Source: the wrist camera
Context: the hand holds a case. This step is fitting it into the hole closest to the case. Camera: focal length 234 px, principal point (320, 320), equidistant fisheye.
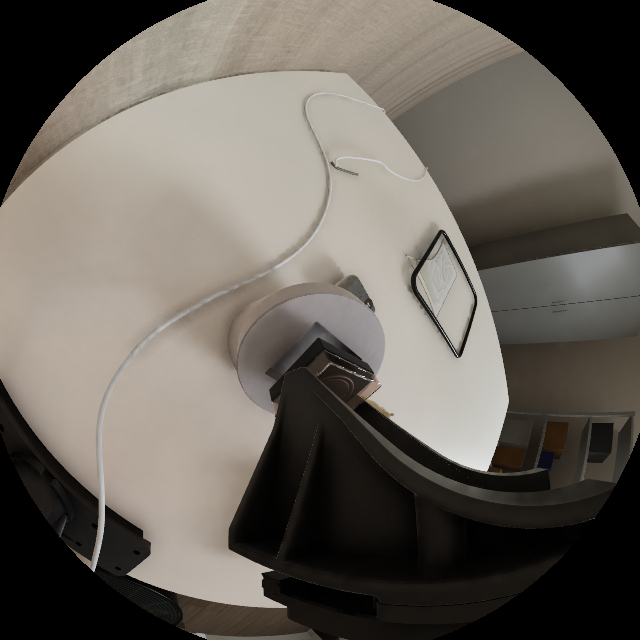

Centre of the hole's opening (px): (315, 367)
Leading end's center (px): (320, 376)
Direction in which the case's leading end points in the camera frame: [-0.30, -0.55, 0.78]
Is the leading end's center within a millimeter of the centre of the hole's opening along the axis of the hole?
No
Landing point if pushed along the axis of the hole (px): (315, 364)
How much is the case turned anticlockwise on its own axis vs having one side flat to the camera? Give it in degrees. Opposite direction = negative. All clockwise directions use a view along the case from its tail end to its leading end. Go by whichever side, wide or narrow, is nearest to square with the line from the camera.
33
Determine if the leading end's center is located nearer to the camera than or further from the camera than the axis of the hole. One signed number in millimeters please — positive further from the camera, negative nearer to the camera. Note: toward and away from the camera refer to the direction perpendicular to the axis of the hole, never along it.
-1.8
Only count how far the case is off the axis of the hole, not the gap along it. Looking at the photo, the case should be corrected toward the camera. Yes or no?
No
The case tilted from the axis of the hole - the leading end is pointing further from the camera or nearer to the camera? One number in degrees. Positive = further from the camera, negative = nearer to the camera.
-9
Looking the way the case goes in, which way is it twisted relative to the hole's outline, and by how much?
Counterclockwise, 6°
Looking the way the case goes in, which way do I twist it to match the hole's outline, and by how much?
Clockwise, 6°
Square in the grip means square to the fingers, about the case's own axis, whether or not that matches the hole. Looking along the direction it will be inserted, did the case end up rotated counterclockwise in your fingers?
Yes
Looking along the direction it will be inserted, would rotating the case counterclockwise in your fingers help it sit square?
No
